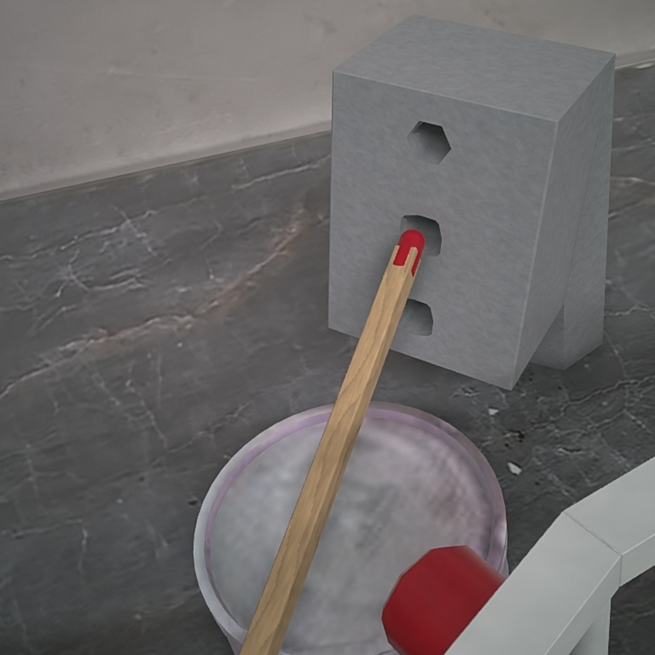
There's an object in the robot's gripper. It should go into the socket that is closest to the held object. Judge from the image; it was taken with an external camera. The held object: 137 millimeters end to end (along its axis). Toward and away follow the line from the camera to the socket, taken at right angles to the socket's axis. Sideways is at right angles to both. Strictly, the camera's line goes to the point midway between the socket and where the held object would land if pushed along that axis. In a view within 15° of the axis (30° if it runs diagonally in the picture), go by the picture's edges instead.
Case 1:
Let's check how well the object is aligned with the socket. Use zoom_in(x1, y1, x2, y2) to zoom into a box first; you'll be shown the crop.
zoom_in(350, 150, 500, 300)
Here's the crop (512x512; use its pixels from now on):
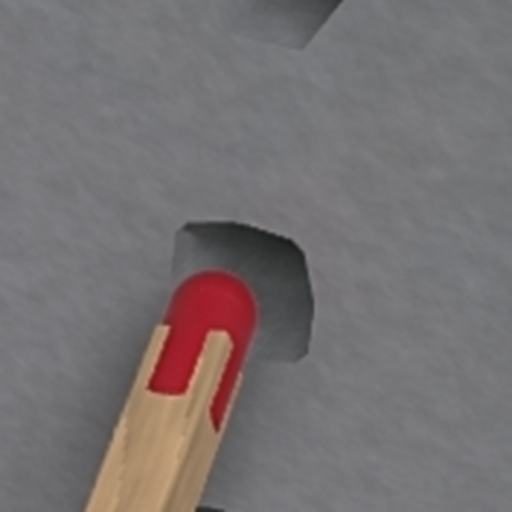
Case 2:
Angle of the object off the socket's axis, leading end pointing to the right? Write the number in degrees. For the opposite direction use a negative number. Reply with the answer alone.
-18
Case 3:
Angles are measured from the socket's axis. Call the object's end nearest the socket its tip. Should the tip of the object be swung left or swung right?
It should be swung right.
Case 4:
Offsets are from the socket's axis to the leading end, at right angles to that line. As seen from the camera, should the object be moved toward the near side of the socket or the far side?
far
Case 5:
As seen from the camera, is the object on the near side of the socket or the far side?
near
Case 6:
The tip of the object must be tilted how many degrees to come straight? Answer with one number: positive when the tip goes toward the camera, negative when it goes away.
-16°
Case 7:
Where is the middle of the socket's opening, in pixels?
(241, 292)
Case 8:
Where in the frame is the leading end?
(225, 279)
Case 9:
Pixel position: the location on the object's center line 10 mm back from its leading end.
(188, 379)
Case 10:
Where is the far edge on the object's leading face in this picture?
(208, 294)
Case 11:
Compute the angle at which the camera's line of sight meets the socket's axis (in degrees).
38
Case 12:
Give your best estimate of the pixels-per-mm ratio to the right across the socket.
12.5
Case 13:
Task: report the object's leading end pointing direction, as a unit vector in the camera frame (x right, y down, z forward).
[0.33, -0.83, 0.45]
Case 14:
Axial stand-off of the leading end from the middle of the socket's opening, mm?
2 mm
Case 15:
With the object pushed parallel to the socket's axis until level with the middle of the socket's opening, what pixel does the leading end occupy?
(233, 270)
